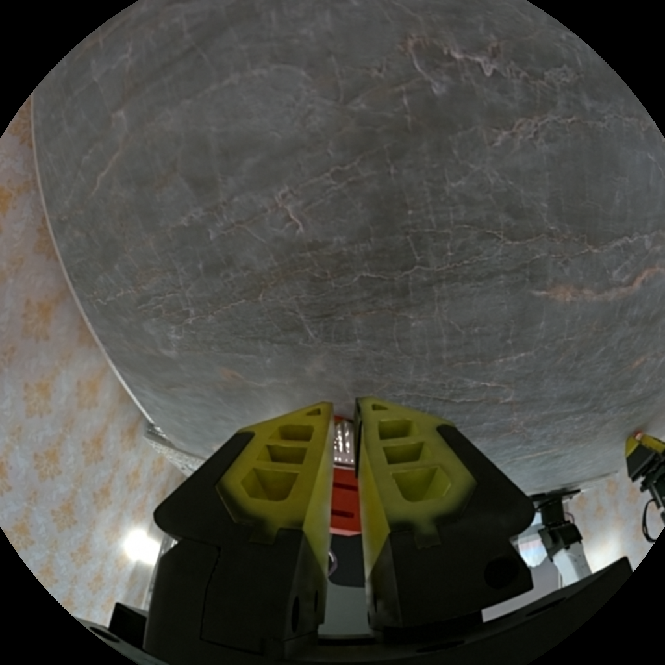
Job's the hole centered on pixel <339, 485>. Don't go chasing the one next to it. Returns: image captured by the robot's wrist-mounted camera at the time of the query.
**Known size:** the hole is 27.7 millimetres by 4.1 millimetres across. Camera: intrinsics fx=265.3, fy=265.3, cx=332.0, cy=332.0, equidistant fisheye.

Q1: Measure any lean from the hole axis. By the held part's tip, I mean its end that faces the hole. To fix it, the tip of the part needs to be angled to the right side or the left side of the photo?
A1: It needs to be angled to the left side.

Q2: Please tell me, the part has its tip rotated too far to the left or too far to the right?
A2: Too far to the right.

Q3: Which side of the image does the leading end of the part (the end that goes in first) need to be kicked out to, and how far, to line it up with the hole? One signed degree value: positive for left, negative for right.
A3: 15.5°

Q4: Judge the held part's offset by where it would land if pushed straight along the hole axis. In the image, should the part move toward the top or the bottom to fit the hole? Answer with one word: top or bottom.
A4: top

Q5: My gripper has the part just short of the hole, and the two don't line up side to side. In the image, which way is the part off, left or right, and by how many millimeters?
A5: Left, 10 mm

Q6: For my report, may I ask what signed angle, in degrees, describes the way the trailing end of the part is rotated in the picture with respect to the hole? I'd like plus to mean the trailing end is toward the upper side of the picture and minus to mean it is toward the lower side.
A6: +2.4°

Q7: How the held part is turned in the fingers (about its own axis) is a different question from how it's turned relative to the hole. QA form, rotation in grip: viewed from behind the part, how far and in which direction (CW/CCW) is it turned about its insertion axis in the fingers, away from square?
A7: 10.5° CW

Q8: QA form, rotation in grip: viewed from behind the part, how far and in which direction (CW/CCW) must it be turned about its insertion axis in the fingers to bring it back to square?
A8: 10.5° CCW
